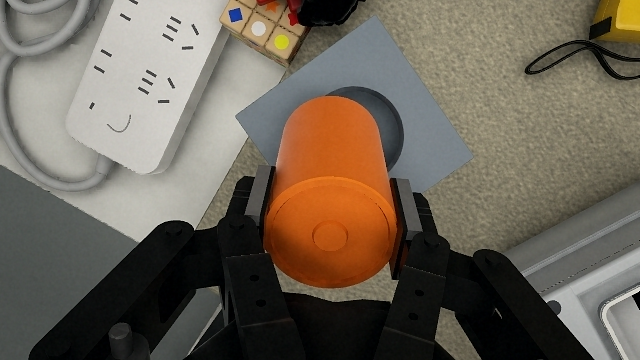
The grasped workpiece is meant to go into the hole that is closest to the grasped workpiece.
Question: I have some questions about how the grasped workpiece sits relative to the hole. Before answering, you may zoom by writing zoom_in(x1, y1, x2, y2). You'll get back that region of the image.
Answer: zoom_in(170, 0, 470, 300)
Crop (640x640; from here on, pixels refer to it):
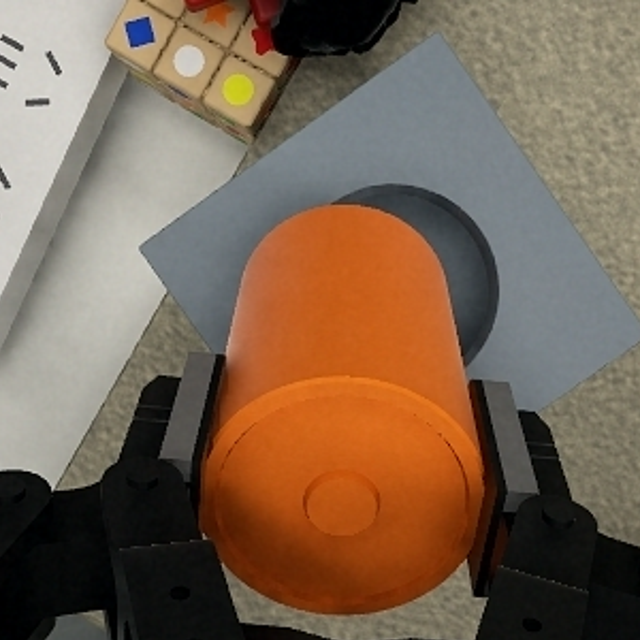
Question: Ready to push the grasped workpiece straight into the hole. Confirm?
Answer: No. Tilt the grasped workpiece's tail end 25° up in the image, pivoting on its leading end. Shift the grasped workpiece 12 mm right and 3 mm up in the image. Then guide it straight in.
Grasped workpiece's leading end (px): (343, 302)
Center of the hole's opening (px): (392, 291)
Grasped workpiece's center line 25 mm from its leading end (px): (343, 352)
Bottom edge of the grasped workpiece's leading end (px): (343, 393)
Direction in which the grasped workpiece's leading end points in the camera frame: [0.02, -0.49, 0.87]
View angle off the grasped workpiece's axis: 25°
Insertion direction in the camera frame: [0.03, -0.07, 1.00]
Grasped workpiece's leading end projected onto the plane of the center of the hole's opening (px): (344, 303)
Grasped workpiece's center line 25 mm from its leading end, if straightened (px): (342, 301)
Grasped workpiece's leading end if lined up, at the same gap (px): (395, 289)
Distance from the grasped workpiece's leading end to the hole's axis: 12 mm
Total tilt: 25°
